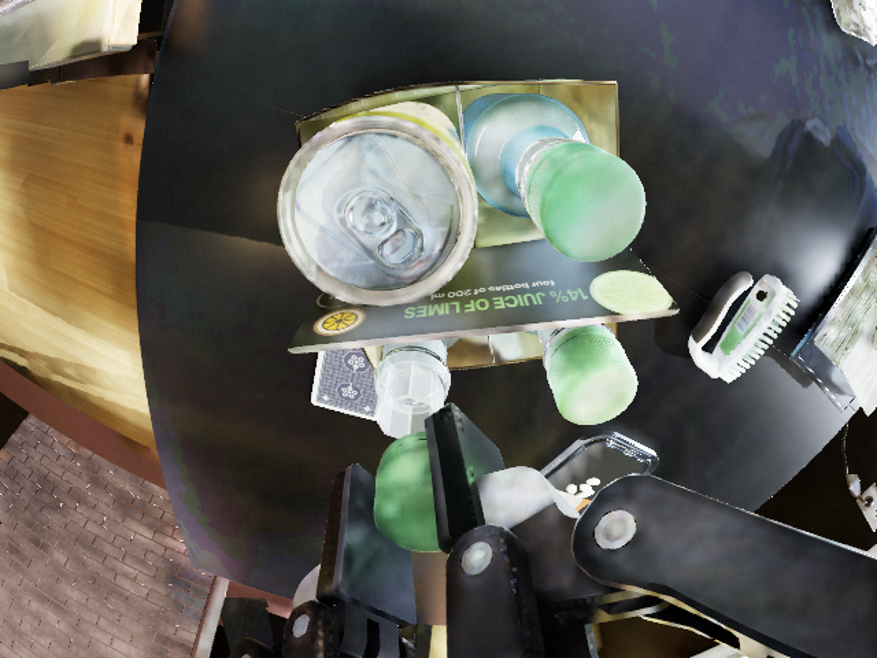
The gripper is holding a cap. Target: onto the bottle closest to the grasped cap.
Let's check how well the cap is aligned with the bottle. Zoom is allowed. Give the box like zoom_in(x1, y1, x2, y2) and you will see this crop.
zoom_in(290, 330, 500, 540)
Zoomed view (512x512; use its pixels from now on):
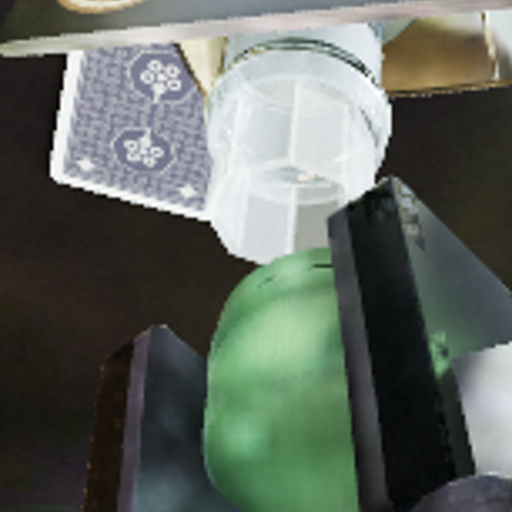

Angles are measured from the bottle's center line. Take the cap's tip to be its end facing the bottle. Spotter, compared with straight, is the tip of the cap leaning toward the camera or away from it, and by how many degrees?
Away from the camera, 14°

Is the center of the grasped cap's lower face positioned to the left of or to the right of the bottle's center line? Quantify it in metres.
right, 0.0060 m

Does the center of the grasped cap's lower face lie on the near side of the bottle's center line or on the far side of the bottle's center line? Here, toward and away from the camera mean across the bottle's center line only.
near side

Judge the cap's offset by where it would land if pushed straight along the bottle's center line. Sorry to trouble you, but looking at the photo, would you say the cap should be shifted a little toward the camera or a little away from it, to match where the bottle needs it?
away

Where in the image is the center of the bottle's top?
(288, 217)

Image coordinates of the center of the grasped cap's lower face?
(334, 339)

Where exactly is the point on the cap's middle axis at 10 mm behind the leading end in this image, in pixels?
(336, 403)

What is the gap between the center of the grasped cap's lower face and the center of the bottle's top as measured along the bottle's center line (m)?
0.0195 m

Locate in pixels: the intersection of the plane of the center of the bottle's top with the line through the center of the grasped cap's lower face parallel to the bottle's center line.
(339, 209)

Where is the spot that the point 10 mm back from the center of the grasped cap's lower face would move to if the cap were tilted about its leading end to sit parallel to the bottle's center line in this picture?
(332, 417)

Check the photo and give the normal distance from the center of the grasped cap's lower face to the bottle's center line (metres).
0.0064 m
